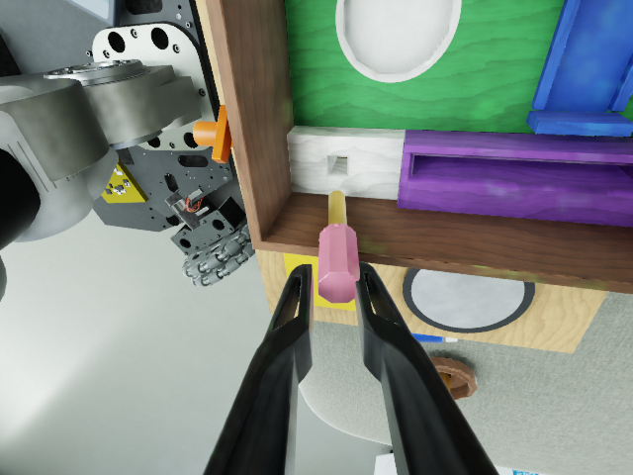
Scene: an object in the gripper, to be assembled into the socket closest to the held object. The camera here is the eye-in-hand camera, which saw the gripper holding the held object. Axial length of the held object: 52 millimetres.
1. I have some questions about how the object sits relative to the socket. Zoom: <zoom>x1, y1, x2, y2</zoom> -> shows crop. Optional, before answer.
<zoom>260, 120, 390, 250</zoom>
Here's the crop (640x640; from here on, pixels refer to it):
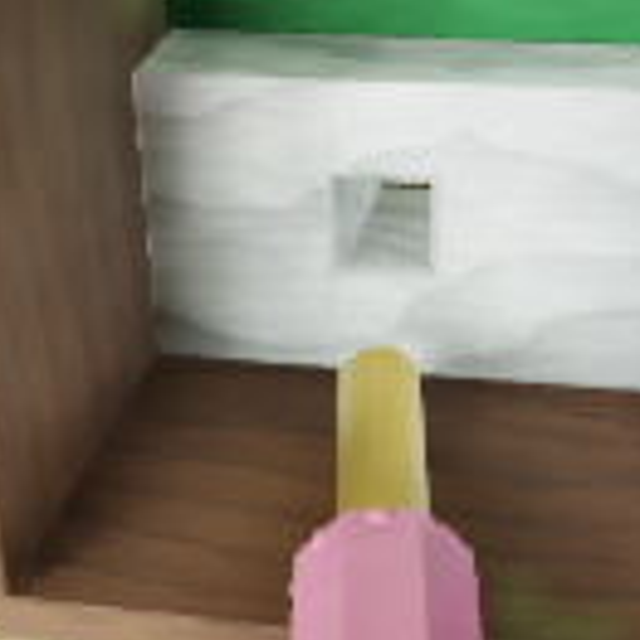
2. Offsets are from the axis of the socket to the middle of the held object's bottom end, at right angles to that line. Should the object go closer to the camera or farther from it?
Closer
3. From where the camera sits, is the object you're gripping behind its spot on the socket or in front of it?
Behind
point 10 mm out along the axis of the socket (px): [361, 284]
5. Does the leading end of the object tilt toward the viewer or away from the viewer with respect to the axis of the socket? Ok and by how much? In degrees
away, 5°
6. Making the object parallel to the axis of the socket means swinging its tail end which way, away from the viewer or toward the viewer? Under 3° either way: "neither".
away
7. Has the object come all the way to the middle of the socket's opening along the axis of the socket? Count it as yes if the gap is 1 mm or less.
no
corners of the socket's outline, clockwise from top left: [333, 177], [438, 182], [436, 280], [335, 273]
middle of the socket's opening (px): [385, 229]
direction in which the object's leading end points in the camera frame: [0.04, -0.58, 0.82]
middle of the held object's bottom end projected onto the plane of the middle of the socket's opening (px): [398, 313]
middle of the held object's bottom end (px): [378, 363]
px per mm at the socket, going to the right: 12.6
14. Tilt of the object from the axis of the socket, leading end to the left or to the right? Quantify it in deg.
left, 10°
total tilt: 11°
